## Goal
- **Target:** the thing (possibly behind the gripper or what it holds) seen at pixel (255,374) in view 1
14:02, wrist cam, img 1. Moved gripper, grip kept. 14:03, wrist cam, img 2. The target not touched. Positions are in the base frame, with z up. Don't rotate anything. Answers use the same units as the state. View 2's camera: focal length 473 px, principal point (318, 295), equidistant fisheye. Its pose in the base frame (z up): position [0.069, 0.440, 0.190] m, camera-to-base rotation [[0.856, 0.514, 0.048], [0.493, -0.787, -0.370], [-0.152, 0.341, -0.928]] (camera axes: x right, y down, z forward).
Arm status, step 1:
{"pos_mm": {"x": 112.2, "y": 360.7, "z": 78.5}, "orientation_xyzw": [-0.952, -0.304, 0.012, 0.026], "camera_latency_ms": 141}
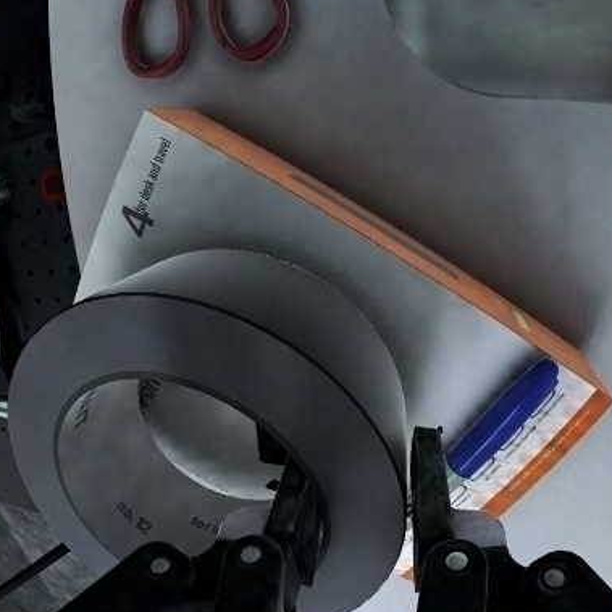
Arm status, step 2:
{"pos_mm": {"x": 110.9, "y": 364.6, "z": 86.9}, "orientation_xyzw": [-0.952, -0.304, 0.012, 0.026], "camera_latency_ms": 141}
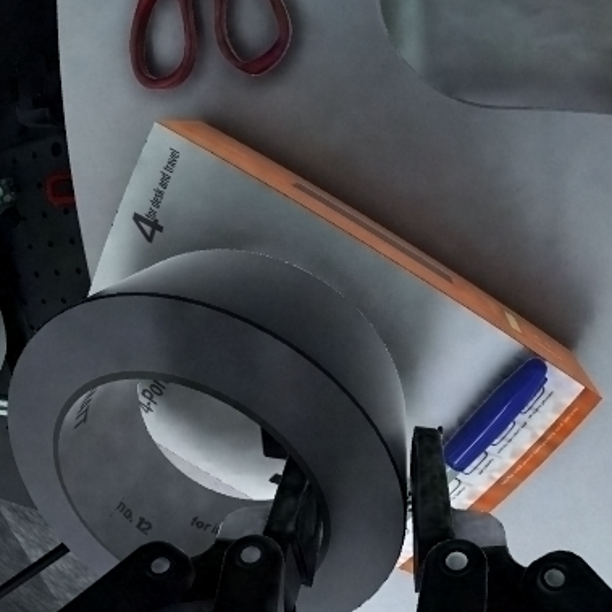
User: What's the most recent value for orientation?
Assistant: [-0.952, -0.304, 0.012, 0.026]

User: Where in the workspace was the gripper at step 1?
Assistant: {"x": 112.2, "y": 360.7, "z": 78.5}
